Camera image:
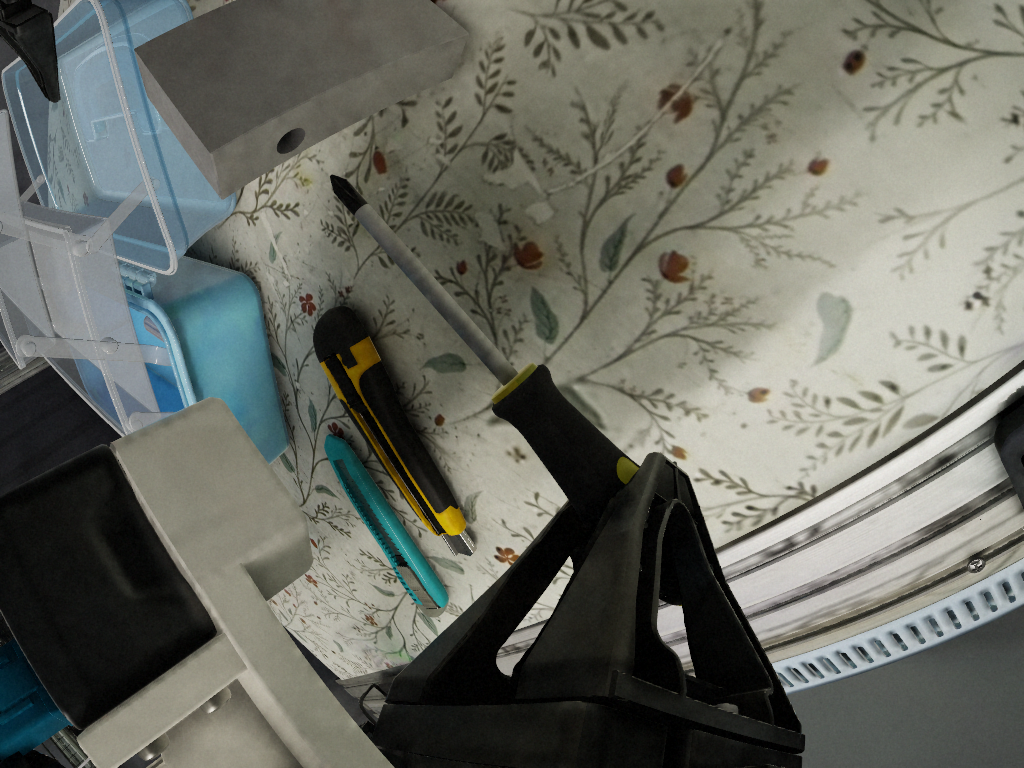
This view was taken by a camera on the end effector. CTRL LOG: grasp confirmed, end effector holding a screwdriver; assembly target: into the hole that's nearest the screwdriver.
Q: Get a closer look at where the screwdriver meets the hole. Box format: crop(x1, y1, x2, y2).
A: crop(250, 70, 430, 250)
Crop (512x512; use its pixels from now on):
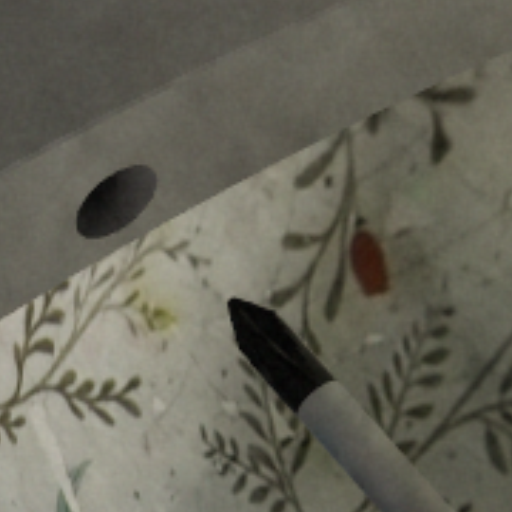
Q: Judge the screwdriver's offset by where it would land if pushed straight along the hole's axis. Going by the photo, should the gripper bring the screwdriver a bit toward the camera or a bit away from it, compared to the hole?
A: A bit away from the camera, 8.2 mm.
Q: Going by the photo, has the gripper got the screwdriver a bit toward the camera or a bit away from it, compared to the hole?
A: A bit toward the camera, 8.2 mm.
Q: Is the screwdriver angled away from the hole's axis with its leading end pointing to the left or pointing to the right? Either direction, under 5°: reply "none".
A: none
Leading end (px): (231, 300)
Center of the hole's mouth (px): (117, 202)
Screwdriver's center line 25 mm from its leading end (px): (384, 473)
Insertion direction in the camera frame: [-0.66, -0.75, -0.06]
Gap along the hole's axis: 23.6 mm
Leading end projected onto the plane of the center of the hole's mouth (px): (106, 158)
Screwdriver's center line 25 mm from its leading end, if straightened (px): (383, 473)
